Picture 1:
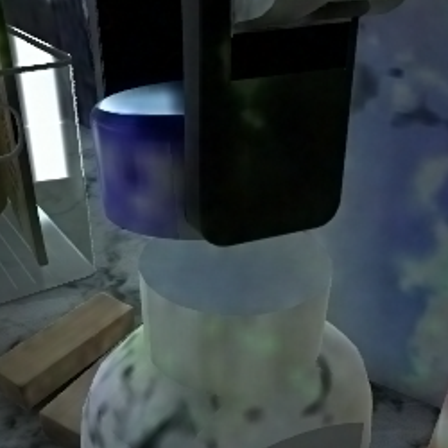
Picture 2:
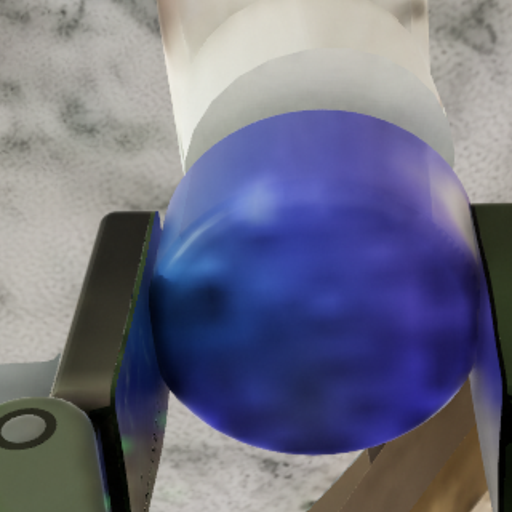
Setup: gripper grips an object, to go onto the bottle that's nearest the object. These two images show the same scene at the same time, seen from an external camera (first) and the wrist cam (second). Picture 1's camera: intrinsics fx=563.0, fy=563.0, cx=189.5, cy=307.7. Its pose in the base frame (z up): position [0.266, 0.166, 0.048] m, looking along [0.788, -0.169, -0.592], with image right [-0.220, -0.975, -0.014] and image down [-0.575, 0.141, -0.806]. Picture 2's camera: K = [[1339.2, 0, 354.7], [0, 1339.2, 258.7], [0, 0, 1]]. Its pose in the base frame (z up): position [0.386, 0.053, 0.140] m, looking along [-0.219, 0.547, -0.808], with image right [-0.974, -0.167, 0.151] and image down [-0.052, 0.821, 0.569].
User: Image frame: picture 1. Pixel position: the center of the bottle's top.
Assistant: x=234, y=258
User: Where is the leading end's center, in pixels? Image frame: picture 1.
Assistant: x=216, y=197
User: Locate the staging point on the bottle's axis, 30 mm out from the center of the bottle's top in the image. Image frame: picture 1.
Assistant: x=240, y=93
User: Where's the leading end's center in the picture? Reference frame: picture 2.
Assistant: x=319, y=248
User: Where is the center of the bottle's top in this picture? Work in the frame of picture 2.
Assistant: x=319, y=174
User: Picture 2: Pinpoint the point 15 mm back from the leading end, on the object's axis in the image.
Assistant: x=318, y=324
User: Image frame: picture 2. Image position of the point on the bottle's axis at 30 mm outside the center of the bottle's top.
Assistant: x=354, y=314
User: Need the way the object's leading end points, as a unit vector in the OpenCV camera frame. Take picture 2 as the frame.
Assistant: [-0.02, -0.59, 0.81]
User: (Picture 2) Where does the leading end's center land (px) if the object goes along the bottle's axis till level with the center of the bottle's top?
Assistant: x=307, y=195
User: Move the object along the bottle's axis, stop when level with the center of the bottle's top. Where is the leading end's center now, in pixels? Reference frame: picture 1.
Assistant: x=215, y=257
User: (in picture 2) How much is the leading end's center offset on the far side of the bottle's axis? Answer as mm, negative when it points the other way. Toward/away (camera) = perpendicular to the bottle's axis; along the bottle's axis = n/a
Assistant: +2.7
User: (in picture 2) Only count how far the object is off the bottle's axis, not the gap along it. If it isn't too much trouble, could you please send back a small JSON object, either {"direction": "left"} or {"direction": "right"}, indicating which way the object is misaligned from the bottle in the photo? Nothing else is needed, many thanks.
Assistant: {"direction": "left"}
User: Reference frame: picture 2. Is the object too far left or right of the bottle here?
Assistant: left
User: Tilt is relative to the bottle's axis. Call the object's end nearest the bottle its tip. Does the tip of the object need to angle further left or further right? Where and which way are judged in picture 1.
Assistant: Further left
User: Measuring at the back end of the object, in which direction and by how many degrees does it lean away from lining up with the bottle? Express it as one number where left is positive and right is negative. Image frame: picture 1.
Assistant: +4°
